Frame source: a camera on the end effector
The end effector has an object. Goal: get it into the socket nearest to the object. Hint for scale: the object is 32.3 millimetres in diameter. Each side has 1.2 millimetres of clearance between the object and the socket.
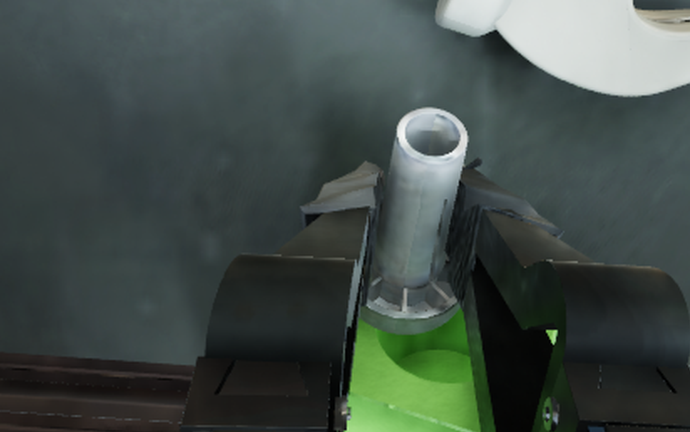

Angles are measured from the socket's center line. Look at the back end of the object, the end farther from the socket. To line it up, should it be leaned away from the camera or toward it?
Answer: Away

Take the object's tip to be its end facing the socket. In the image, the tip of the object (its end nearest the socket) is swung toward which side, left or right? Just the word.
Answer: left

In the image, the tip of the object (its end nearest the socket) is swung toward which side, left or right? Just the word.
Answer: left

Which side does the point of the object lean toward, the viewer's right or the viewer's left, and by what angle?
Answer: The viewer's left, 5°

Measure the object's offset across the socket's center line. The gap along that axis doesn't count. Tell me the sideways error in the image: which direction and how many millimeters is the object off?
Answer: Left, 11.5 mm

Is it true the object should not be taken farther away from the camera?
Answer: Yes

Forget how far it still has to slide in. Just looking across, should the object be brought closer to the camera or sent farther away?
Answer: closer

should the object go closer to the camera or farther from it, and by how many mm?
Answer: closer to the camera, 10.1 mm
